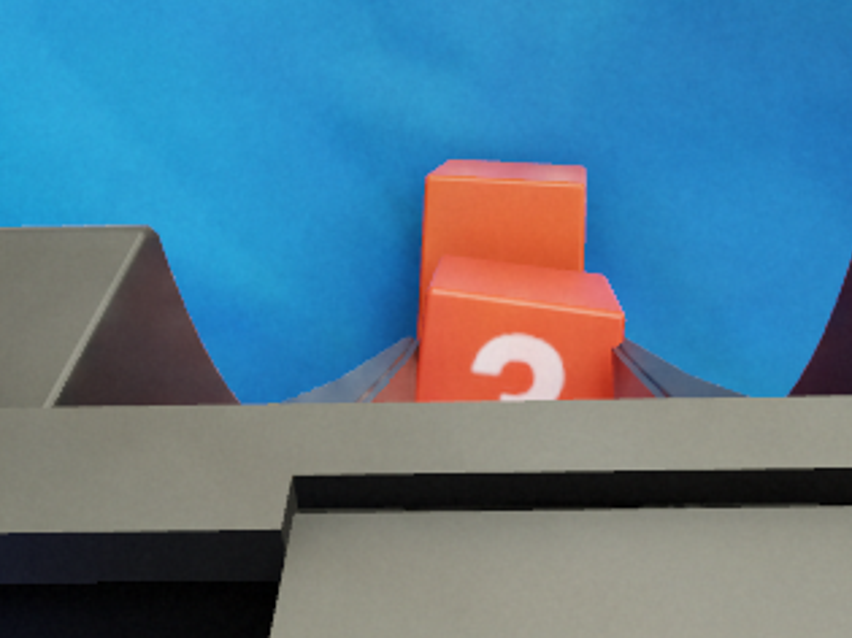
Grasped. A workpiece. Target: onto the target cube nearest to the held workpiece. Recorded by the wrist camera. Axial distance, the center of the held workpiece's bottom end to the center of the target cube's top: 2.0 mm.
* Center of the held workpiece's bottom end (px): [513, 352]
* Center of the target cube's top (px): [501, 264]
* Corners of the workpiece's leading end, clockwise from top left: [441, 252], [606, 274], [590, 456], [418, 432]
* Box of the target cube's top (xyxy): [414, 173, 586, 358]
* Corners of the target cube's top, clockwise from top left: [423, 173], [586, 182], [582, 358], [414, 346]
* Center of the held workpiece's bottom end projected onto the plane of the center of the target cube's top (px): [514, 349]
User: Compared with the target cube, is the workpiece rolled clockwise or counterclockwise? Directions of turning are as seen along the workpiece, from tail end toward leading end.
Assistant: Clockwise
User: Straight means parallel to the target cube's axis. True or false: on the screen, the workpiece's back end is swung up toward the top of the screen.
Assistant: True
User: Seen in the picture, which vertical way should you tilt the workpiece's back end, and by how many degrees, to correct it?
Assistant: Down, 2°
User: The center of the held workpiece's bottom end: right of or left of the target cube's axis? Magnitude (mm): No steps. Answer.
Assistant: 2 mm right
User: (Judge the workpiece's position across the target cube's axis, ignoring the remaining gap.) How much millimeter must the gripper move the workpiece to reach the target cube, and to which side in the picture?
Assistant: 2 mm to the left
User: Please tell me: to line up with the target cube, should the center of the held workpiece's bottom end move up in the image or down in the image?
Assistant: Up
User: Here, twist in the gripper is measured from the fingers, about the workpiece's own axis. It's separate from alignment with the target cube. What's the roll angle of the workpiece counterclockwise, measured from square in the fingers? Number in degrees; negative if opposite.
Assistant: -8
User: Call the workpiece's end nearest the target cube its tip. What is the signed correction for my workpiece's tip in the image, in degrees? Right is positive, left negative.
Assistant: 4°
